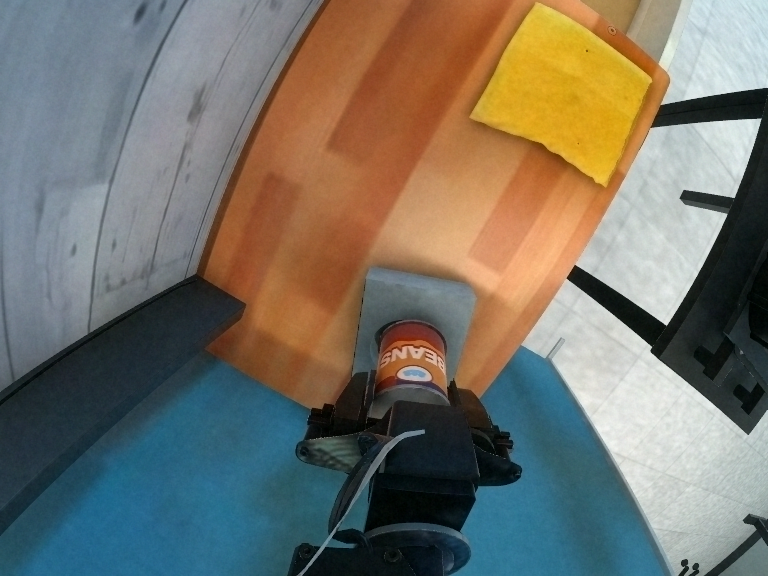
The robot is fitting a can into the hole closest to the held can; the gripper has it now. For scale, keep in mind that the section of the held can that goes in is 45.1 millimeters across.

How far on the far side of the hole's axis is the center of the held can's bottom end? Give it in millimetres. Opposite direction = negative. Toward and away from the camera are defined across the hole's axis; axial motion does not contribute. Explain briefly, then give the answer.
Leading end at x=412, y=347, hole at x=403, y=350
Gap along the axis ≈ 4.9 mm
Pushed straight in, it lands at x=412, y=344
Its miss has a component of 6.8 px towards the camera
Scale that way ≈ 1.32 px/mm
Offset = 6.8 / 1.32 = 5.2 mm
Answer: -5.2
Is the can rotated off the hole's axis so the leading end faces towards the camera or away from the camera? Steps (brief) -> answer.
Leading end at x=412, y=347
30 mm back along its center line: x=411, y=380
If it were straight, that would be at x=412, y=371
The difference has a component of 8.7 px away from the camera
At about 1.44 px/mm, that's 8.7 / 1.44 = 6.0 mm
Its rear end leans asin(6.0 / 30) = 12° that way, so its leading end points towards the camera
Answer: Towards
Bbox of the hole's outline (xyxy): [370, 319, 437, 379]
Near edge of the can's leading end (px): x=413, y=319
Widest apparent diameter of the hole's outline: 68 px
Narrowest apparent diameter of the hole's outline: 59 px
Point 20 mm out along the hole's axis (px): x=403, y=366
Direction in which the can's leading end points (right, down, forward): [0.09, -0.50, 0.86]
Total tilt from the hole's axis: 12 degrees
